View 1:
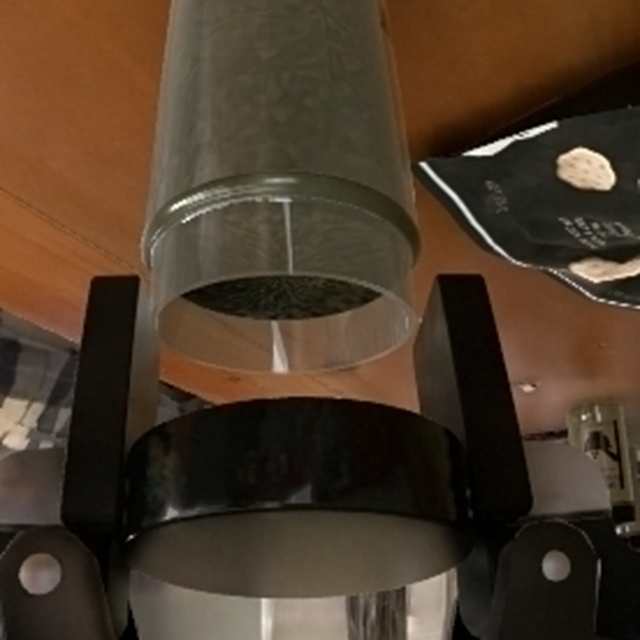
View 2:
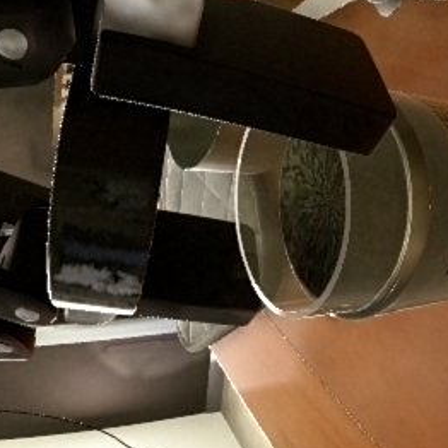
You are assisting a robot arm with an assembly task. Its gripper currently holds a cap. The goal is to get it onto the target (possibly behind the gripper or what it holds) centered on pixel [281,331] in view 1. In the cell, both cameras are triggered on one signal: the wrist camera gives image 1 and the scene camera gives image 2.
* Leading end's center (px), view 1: (295, 474)
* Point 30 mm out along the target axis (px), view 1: (282, 534)
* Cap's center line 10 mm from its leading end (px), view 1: (296, 547)
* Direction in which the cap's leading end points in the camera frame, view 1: [0.02, -0.83, 0.56]
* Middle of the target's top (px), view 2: (280, 202)
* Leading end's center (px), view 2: (147, 171)
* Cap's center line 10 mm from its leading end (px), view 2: (84, 163)
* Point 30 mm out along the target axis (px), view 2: (102, 206)
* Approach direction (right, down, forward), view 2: [0.89, -0.05, 0.44]
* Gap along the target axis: 22.5 mm
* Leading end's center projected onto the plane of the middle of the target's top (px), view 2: (273, 172)
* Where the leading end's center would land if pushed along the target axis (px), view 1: (294, 317)
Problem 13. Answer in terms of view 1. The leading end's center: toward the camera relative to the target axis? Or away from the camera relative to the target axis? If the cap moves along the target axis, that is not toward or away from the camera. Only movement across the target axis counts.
Toward
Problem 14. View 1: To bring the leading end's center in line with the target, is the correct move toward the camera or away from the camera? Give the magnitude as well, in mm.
Away, 5.4 mm
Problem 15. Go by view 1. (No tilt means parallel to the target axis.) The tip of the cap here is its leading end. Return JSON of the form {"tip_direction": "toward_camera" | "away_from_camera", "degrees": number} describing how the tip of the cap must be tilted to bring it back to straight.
{"tip_direction": "toward_camera", "degrees": 11.5}
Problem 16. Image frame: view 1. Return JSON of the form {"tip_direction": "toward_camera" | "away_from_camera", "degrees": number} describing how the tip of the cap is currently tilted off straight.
{"tip_direction": "away_from_camera", "degrees": 11.5}
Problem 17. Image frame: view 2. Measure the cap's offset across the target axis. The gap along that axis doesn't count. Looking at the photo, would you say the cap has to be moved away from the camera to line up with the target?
No
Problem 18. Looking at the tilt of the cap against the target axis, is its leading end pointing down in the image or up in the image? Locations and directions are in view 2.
Down
